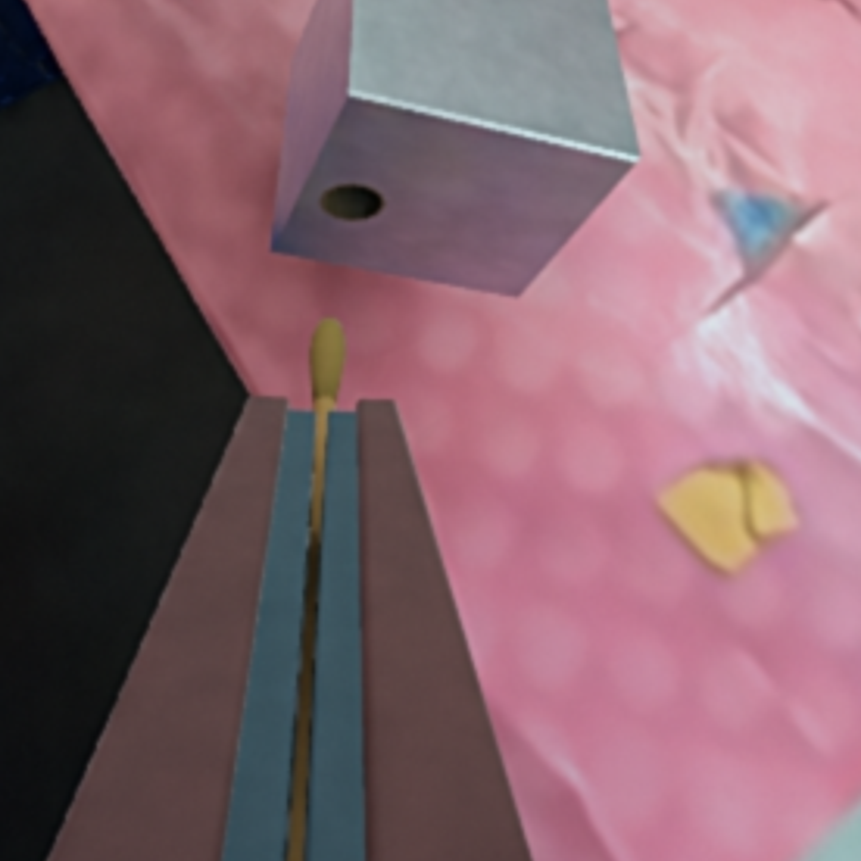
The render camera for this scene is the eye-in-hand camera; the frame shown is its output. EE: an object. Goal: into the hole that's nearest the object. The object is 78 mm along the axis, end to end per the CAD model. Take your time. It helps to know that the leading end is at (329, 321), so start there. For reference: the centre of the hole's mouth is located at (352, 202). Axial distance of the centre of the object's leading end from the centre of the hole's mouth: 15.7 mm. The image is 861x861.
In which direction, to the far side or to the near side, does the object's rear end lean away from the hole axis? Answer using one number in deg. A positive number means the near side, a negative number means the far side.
16

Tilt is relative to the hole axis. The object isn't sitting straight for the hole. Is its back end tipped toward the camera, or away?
Toward

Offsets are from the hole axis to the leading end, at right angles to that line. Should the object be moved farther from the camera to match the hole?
No

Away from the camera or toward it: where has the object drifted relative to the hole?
Away from it

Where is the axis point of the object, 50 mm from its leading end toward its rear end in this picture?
(302, 736)

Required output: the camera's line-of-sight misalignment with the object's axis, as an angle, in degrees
47°

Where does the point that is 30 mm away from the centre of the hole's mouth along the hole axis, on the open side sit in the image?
(343, 408)

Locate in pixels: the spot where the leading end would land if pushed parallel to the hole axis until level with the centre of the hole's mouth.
(335, 224)
